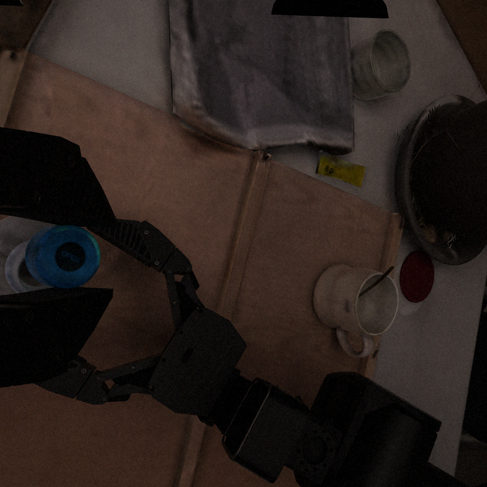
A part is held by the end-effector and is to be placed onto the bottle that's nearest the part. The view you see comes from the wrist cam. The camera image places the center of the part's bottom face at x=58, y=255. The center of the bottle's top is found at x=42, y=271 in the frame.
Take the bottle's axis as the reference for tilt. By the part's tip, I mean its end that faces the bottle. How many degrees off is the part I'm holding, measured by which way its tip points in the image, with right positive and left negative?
-11°

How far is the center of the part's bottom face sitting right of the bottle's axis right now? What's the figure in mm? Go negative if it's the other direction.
6.3

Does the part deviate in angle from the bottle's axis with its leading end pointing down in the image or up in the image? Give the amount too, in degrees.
2 degrees down

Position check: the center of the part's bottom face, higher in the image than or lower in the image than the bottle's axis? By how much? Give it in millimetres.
8.7 mm higher

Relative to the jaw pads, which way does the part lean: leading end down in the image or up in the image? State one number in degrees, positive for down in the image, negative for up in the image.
0
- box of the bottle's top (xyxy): [15, 247, 68, 295]
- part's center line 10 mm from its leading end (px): x=65, y=256
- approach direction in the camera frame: [-0.52, -0.04, 0.85]

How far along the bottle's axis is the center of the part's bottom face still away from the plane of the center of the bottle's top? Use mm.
Hard to tell when looking along the axis: roughly 0 to 24 mm. A look from the side would settle it.
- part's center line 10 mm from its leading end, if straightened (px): x=61, y=257
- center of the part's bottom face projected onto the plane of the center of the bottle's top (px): x=55, y=254
